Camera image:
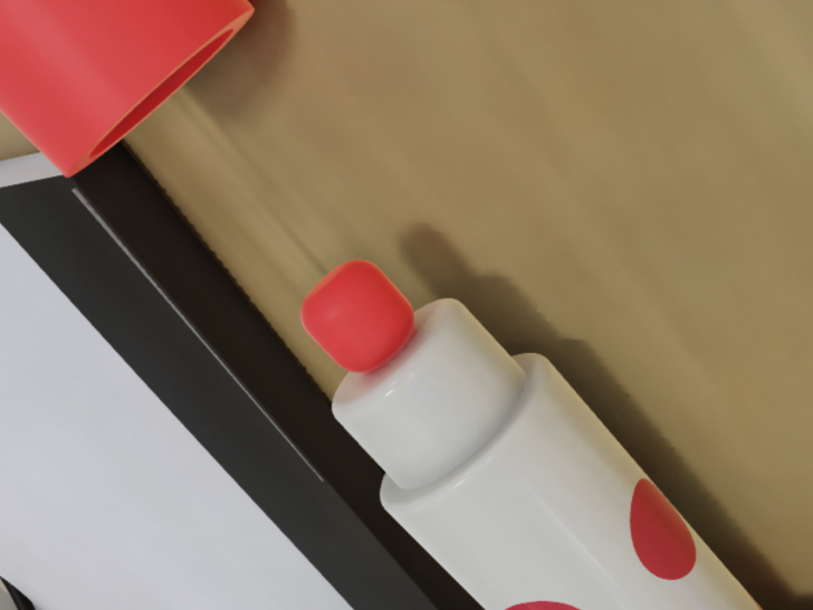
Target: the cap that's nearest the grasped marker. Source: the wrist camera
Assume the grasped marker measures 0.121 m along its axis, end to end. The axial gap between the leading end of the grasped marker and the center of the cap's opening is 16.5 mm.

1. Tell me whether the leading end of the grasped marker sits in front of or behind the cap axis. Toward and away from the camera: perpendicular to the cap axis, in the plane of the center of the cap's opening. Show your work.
Leading end at (324, 280), cap at (161, 93)
Gap along the axis ≈ 16.5 mm
Pushed straight in, it lands at (153, 96)
Its miss has a component of 3.4 px toward the viewer
Scale that way ≈ 1.1 px/mm
Offset = 3.4 / 1.1 = 3.1 mm
Answer: In front
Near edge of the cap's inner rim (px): (156, 87)
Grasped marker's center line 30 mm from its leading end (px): (578, 554)
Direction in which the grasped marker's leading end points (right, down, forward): [-0.62, -0.70, -0.35]
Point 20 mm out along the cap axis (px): (358, 306)
